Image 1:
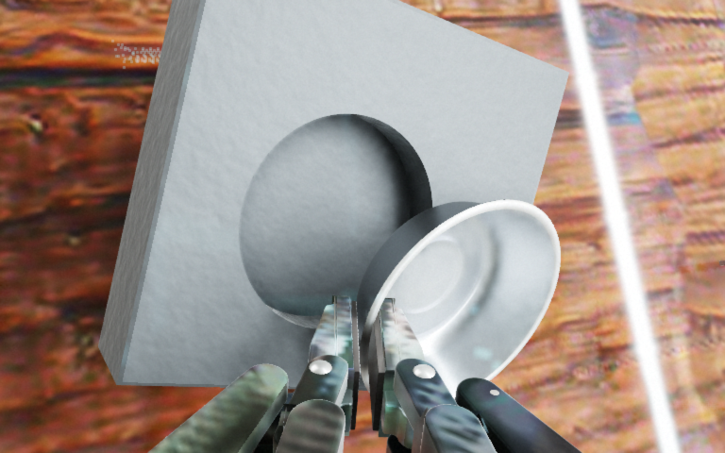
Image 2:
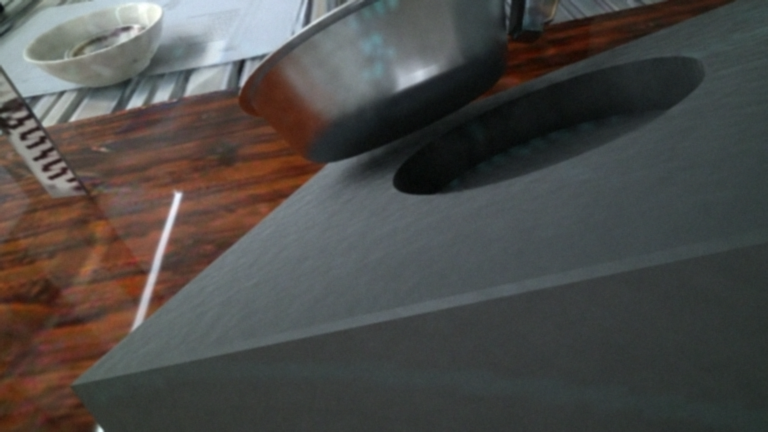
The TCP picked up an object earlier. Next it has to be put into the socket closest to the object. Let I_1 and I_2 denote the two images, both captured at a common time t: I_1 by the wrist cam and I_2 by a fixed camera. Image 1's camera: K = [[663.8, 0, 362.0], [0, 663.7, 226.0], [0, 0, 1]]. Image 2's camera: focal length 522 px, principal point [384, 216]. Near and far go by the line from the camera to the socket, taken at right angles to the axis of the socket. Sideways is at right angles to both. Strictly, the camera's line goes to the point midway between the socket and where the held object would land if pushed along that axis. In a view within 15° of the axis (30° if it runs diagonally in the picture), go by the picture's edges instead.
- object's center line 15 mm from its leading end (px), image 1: [454, 302]
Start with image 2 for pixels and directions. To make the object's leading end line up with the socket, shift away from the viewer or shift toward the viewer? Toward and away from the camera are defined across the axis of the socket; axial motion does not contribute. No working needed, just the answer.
toward
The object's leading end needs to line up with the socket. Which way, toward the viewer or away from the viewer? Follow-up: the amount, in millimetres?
toward, 18.8 mm
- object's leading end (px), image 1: [426, 277]
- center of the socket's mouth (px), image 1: [343, 224]
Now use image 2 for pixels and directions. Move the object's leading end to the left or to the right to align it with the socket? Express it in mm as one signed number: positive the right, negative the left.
27.4
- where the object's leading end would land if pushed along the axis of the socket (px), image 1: [413, 271]
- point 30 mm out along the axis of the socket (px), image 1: [396, 247]
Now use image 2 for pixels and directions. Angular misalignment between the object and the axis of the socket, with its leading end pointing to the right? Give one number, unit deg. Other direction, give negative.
2.1
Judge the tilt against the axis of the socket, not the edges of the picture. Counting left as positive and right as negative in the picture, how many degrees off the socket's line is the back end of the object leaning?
2.1°
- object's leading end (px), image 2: [408, 124]
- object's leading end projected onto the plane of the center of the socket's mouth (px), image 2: [420, 150]
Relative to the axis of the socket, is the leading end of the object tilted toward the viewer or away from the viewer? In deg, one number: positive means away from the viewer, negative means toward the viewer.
-15.5
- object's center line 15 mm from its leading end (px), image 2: [385, 72]
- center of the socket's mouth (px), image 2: [531, 121]
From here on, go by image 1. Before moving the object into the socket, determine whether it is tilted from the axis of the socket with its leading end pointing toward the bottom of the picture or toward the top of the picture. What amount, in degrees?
up, 12.8°
